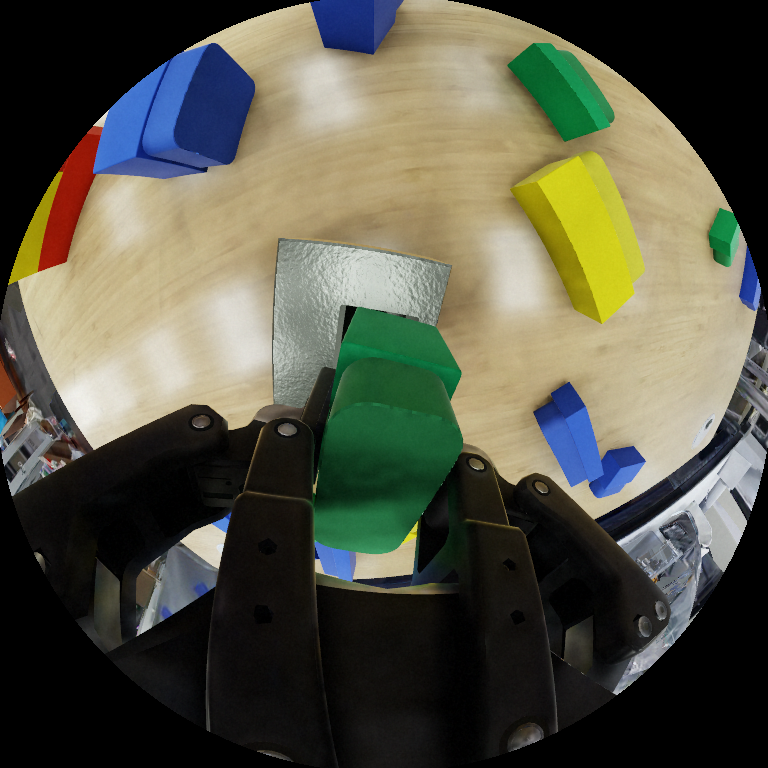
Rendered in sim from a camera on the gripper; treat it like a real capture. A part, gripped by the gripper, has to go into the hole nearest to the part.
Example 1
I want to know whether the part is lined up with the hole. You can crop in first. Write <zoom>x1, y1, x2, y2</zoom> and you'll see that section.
<zoom>240, 210, 630, 600</zoom>
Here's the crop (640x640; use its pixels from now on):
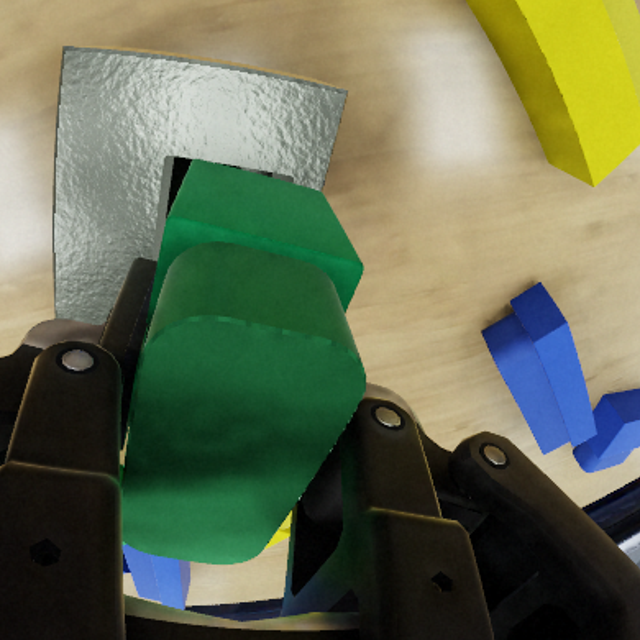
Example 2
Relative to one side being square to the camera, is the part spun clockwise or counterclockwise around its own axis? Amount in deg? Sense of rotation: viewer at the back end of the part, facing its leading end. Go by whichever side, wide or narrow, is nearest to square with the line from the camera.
11° clockwise
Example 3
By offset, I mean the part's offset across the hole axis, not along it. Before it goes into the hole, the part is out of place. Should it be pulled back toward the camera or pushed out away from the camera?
Pushed out
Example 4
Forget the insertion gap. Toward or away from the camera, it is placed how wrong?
Too much toward the camera
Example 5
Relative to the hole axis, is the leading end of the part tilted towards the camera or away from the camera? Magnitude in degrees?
1° away
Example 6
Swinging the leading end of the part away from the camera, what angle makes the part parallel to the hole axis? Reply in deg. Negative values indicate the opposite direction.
-1
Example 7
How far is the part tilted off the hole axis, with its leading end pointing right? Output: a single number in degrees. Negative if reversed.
2
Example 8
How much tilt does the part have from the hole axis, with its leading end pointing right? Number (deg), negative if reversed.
2
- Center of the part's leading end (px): [225, 291]
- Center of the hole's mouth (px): [209, 277]
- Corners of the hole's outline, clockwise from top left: [164, 154], [294, 176], [244, 372], [142, 358]
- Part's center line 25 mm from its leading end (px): [222, 351]
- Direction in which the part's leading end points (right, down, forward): [0.01, -0.49, 0.87]
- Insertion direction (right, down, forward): [-0.03, -0.51, 0.86]
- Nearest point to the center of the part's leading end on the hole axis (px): [208, 296]
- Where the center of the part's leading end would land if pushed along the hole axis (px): [225, 273]
